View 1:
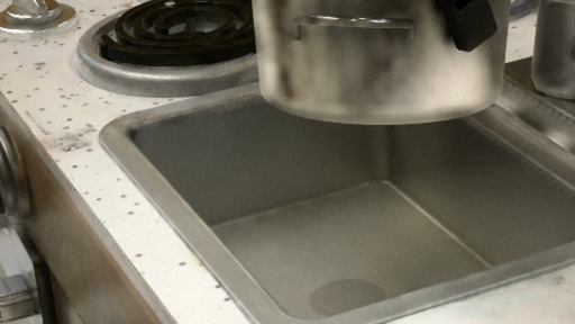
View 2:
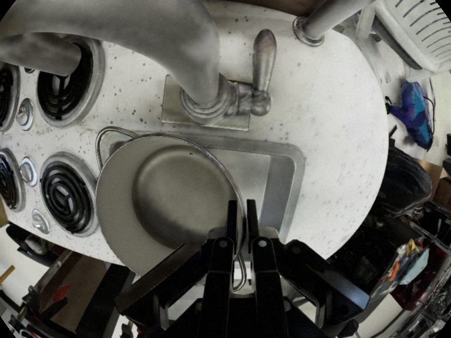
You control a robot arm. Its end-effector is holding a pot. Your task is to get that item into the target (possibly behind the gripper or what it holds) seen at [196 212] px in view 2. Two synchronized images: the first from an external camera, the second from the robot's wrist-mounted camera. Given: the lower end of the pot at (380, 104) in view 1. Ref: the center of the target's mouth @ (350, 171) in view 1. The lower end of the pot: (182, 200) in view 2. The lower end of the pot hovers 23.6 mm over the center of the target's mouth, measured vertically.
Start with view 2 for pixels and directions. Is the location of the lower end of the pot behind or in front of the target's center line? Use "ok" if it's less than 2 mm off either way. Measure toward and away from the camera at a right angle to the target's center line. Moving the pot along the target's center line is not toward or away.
in front
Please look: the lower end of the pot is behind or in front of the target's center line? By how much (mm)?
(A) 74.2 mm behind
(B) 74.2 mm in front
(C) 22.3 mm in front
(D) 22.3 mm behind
C
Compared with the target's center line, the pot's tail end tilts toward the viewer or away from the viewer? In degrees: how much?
7° toward
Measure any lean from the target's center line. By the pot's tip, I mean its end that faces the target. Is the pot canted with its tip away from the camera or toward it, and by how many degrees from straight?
Tip away from the camera, 7°
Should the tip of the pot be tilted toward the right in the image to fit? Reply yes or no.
no
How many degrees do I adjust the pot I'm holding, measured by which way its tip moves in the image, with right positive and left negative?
-11°
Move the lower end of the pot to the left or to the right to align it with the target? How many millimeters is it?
19.0 mm right
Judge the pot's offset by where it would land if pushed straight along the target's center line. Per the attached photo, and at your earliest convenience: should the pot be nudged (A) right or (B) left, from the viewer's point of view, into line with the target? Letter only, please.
A
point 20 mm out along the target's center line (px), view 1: (348, 133)
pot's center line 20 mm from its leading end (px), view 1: (380, 63)
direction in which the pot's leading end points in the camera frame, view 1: [0.01, 0.97, 0.24]
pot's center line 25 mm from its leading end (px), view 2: (174, 207)
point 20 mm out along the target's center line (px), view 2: (195, 220)
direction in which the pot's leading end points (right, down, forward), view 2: [0.08, -0.10, 0.99]
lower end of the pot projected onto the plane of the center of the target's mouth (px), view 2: (185, 192)
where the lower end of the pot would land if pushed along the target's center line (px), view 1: (382, 147)
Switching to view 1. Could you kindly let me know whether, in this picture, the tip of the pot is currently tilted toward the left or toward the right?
The tip is tilted toward the left.
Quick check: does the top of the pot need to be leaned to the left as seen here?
Yes.
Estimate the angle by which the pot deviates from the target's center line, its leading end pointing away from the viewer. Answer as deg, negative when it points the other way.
-12
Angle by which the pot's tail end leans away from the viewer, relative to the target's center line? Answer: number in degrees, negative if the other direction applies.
+12
